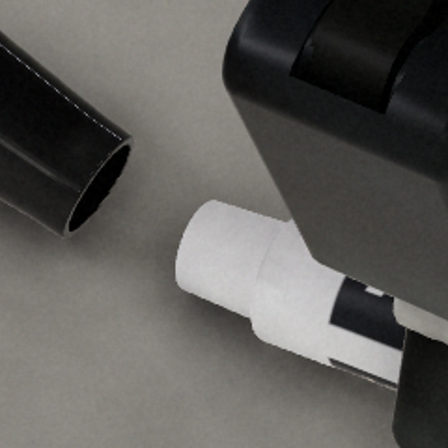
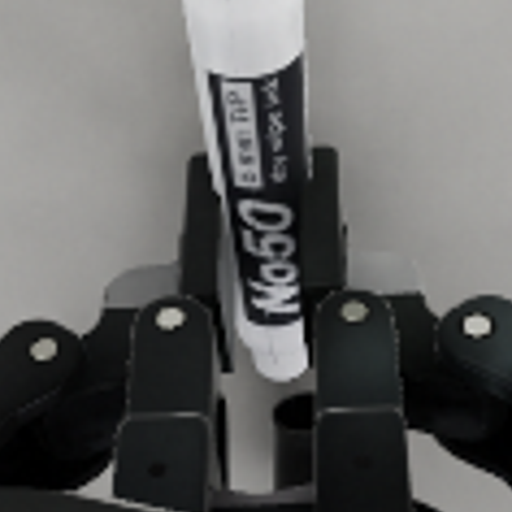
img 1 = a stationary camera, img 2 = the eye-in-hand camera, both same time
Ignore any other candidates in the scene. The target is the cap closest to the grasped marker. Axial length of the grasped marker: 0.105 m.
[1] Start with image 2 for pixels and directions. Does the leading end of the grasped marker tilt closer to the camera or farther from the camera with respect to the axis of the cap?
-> farther

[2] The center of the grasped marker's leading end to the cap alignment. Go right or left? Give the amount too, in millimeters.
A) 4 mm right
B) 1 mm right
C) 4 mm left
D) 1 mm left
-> A

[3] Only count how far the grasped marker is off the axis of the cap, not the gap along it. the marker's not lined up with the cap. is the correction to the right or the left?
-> to the right

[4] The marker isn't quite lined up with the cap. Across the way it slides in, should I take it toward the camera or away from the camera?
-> toward
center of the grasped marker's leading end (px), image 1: (199,245)
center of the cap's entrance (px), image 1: (99,188)
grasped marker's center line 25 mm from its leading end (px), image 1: (373,309)
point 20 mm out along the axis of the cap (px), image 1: (228,277)
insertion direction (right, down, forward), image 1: [-0.81, -0.56, 0.19]
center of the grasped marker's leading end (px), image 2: (282,357)
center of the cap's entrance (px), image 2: (306,412)
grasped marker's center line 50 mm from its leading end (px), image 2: (264,204)
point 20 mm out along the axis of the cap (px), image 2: (300,341)
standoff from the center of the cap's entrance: 14 mm
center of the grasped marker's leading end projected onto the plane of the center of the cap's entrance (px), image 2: (286,405)
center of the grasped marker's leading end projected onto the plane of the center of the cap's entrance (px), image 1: (111,184)
